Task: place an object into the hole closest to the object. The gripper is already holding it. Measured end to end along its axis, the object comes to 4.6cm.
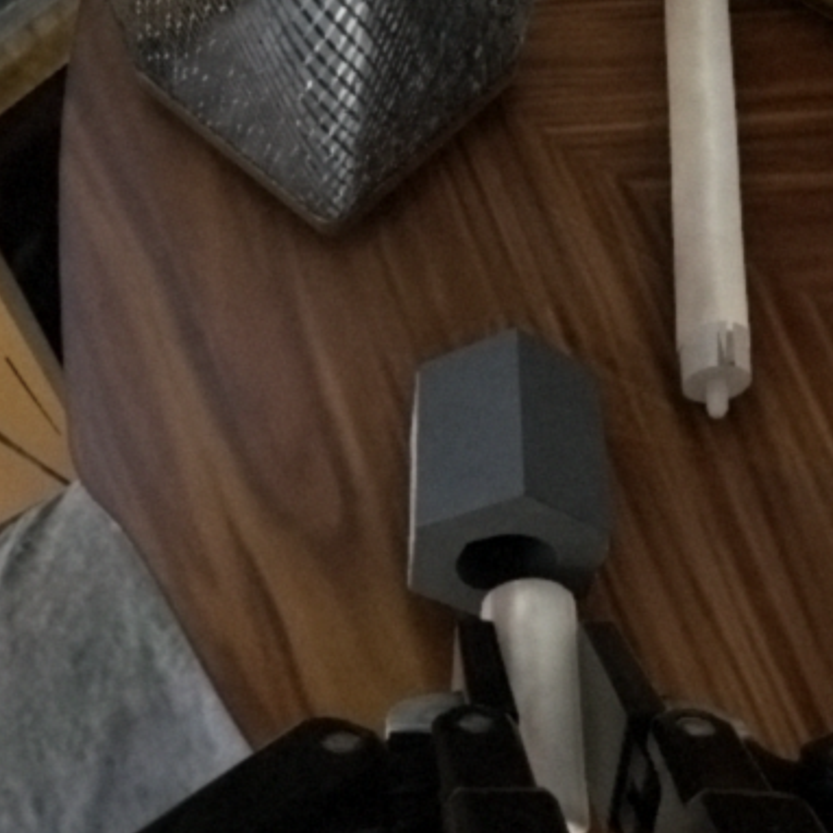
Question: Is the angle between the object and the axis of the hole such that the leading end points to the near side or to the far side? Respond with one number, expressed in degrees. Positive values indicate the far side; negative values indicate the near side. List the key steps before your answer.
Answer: If it were straight, the object would be seen about 57° from end-on
It's seen about 61° from end-on
Its back end leans 61 - 57 = 4° to the far side, so its leading end points to the near side
=> -4
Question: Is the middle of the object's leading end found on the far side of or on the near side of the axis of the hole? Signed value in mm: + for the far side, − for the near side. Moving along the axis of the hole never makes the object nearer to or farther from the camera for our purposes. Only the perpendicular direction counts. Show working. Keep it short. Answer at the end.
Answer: Leading end at (526, 598), hole at (505, 564)
Gap along the axis ≈ 2.2 mm
Pushed straight in, it lands at (525, 589)
Its miss has a component of 25.8 px to the far side
Scale that way ≈ 3.03 px/mm
Offset = 25.8 / 3.03 = 8.5 mm
=> 8.5
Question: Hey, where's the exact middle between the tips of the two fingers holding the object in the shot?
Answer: (529, 673)
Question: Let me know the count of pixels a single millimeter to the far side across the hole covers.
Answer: 3.2
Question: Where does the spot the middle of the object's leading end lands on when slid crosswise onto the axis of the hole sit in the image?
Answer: (506, 574)
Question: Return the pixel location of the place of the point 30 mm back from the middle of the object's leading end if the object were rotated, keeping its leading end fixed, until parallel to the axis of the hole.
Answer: (532, 742)
